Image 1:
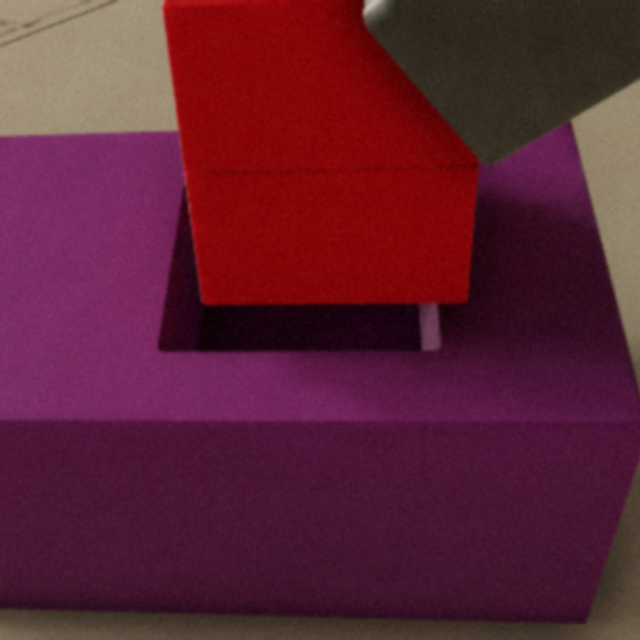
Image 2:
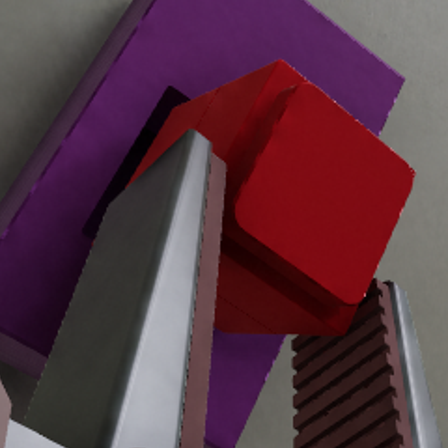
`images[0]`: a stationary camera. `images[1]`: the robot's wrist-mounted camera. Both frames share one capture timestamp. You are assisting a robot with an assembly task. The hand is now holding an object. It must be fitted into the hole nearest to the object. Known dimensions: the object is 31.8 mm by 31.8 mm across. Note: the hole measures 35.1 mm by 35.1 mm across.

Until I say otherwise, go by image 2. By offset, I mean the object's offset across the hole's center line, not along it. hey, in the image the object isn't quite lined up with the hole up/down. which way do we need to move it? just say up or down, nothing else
up
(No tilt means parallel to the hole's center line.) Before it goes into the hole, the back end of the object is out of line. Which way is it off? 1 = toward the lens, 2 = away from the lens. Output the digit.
2
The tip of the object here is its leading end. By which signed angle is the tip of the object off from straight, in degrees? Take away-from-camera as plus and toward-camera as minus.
-3.2°
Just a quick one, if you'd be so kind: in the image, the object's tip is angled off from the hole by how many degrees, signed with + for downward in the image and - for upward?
-3.9°
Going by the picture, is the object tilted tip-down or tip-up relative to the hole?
tip-up
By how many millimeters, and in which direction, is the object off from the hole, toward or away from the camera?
3.5 mm toward the camera
